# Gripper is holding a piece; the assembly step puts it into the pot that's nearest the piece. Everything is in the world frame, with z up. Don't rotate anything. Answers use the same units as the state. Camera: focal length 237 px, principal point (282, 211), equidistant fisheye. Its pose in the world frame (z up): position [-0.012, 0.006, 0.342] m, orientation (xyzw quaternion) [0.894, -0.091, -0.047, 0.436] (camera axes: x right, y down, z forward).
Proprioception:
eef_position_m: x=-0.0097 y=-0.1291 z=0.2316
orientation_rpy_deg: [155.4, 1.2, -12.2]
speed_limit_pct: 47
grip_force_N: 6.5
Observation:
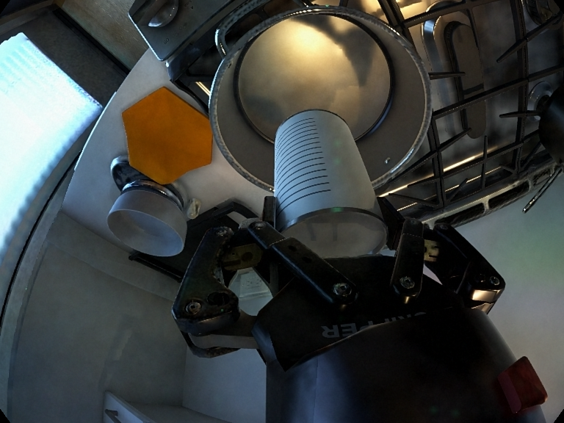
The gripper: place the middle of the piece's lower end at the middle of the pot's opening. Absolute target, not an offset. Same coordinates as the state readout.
x=0.0050 y=-0.1172 z=0.2228
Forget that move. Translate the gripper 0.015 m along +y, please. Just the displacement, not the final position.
x=0.0000 y=0.0150 z=0.0000
